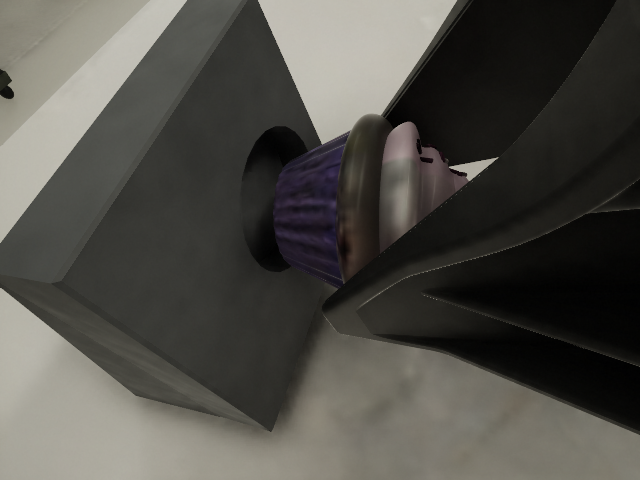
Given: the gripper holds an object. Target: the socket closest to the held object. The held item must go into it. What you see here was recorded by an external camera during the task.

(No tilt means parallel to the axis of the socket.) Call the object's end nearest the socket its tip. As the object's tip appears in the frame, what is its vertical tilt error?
Tip tilted down

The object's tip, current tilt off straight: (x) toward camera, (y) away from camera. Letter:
x

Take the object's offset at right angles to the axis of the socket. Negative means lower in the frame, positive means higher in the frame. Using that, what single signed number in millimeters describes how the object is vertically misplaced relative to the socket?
-4 mm

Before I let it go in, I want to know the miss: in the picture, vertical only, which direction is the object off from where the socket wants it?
Down
